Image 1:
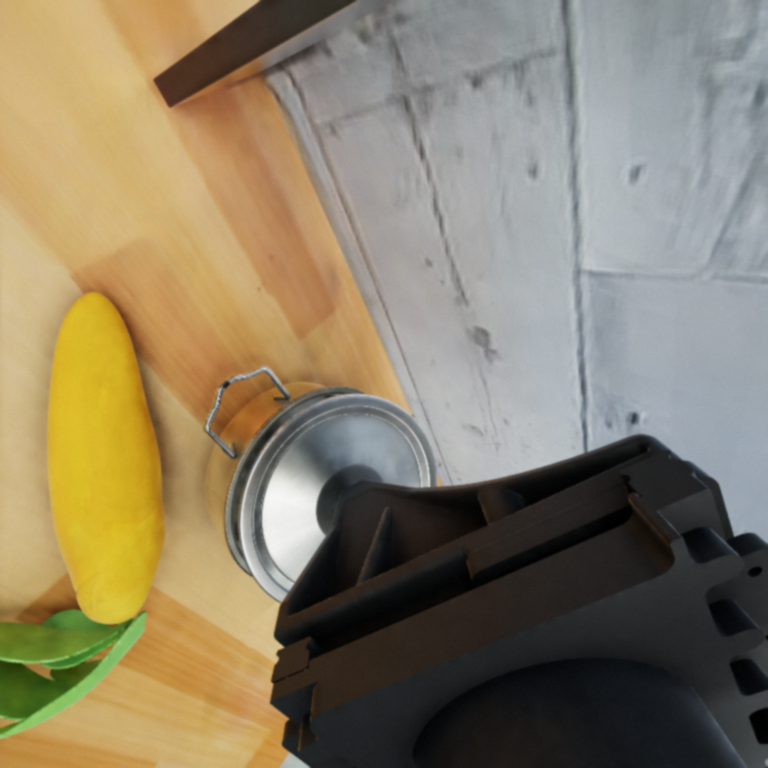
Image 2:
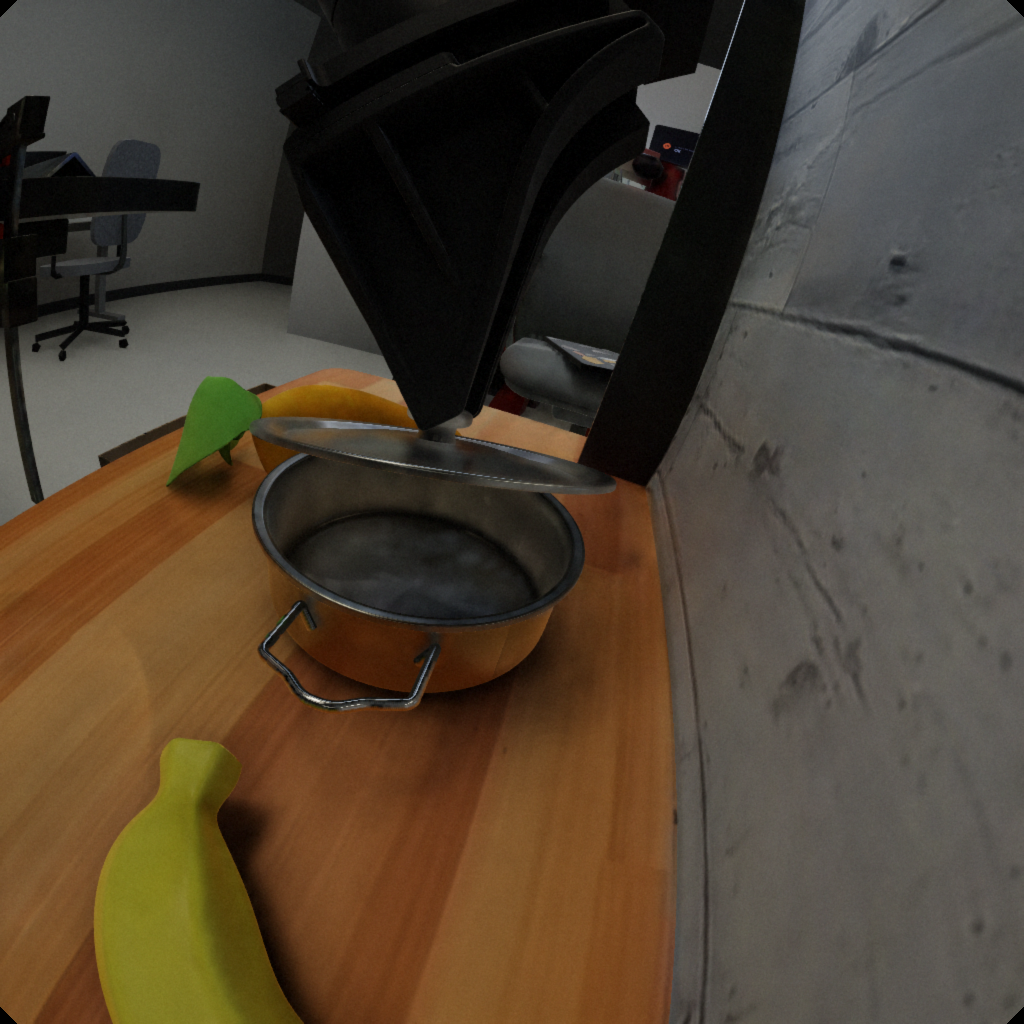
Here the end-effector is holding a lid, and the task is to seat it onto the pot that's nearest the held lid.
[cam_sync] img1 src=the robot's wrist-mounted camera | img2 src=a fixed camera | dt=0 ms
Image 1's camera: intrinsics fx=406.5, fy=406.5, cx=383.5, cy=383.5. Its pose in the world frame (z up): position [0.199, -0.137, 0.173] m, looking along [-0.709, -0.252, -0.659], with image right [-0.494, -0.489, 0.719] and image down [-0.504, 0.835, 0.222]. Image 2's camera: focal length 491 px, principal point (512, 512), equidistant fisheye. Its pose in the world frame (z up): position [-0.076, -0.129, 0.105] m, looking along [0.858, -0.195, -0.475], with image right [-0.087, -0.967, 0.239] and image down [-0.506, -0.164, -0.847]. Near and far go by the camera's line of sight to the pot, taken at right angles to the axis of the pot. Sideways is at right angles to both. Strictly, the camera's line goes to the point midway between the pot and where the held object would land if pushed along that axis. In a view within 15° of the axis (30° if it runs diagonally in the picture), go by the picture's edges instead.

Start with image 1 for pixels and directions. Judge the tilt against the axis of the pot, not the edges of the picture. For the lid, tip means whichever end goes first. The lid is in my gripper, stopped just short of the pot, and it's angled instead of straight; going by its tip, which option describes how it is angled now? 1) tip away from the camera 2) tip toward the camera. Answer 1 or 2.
1
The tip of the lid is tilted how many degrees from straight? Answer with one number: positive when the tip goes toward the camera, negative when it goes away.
-18°
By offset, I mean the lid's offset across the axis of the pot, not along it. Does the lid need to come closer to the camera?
Yes.
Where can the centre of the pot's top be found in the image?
(323, 485)
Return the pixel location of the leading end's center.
(349, 501)
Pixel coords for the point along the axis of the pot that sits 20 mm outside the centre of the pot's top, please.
(350, 502)
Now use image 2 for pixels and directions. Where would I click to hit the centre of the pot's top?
(422, 506)
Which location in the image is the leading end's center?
(433, 454)
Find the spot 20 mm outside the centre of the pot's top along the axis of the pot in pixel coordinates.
(434, 444)
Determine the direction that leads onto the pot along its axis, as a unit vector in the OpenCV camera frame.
[-0.24, 0.85, 0.47]
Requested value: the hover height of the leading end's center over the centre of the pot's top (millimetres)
18 mm
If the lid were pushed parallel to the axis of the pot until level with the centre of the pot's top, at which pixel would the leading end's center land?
(423, 509)
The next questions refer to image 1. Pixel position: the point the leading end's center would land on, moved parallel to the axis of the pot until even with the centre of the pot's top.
(325, 486)
